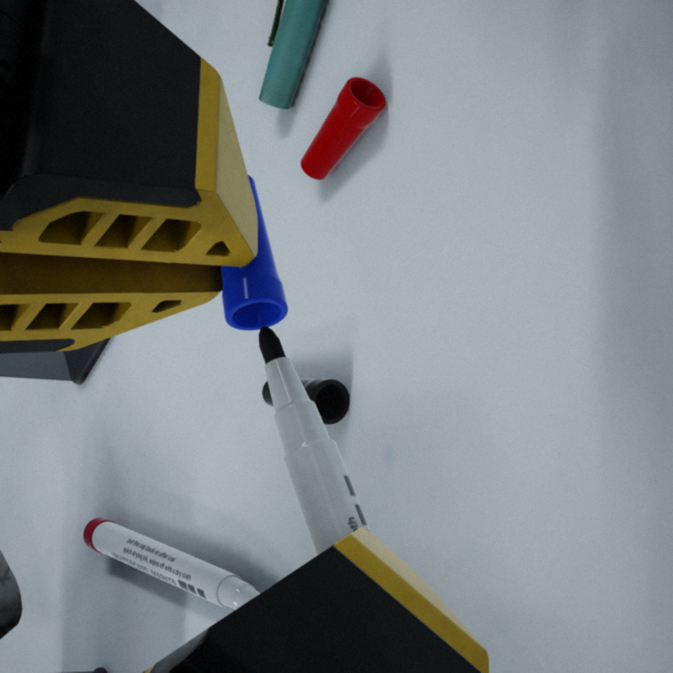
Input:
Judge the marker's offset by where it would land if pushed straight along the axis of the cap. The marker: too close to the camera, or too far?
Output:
Too close
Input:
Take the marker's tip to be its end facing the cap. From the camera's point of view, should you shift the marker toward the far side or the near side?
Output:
The far side
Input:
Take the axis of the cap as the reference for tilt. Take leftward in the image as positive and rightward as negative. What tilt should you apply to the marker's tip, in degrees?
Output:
-9°
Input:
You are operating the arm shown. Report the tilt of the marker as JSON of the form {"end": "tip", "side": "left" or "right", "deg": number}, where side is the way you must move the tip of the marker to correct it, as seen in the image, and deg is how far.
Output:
{"end": "tip", "side": "right", "deg": 9}
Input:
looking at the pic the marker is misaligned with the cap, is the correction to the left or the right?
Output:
to the left
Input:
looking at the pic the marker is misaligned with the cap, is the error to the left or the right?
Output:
to the right
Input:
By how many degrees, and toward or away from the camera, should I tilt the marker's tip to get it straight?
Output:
7 degrees, away from the camera.
